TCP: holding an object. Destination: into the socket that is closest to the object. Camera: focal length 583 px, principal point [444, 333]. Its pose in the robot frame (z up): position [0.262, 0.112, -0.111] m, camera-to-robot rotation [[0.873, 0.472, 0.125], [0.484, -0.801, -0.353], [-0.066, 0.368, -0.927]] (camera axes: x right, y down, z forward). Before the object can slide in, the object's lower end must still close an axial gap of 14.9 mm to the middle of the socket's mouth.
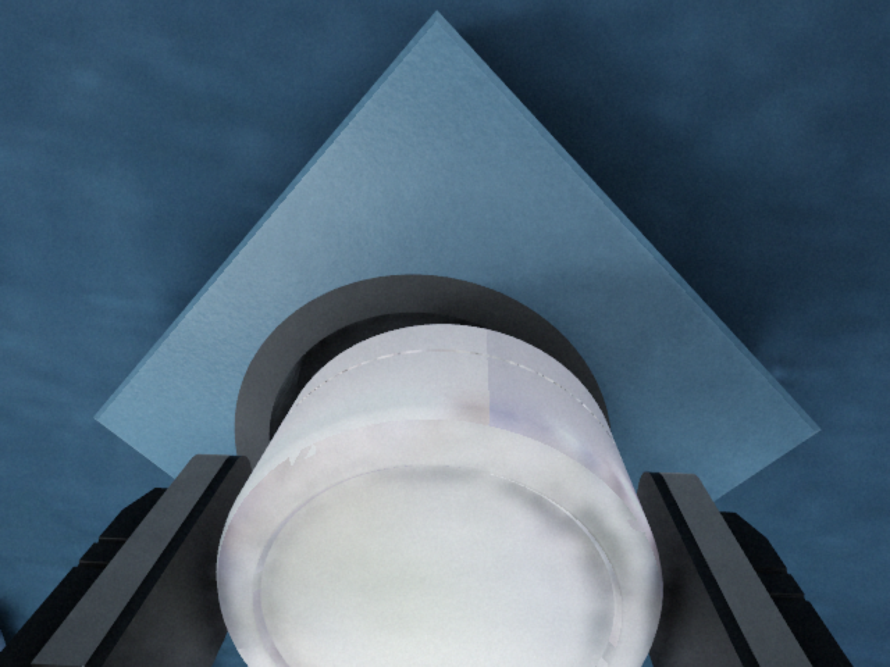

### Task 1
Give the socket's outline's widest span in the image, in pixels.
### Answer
307 px

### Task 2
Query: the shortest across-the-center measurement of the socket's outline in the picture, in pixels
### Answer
259 px

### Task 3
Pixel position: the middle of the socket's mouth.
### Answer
[419, 456]

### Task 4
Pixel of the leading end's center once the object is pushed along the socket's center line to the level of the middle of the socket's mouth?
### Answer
[450, 431]

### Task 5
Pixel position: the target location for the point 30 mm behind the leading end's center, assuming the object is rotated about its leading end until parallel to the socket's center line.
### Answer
[431, 610]

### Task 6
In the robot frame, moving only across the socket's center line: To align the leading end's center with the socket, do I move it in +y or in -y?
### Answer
-y

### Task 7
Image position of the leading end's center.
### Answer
[446, 475]

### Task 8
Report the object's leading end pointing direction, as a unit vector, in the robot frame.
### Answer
[-0.02, -0.01, -1.00]

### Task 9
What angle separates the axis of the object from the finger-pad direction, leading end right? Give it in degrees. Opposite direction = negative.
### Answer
0.4

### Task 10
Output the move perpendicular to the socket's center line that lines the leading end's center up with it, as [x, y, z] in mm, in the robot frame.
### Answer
[-2.7, -8.5, 0.0]

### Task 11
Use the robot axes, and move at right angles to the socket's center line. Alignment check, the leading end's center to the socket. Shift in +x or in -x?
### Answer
-x

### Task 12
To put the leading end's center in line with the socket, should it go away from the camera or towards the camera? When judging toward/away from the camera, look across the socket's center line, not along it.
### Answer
Away
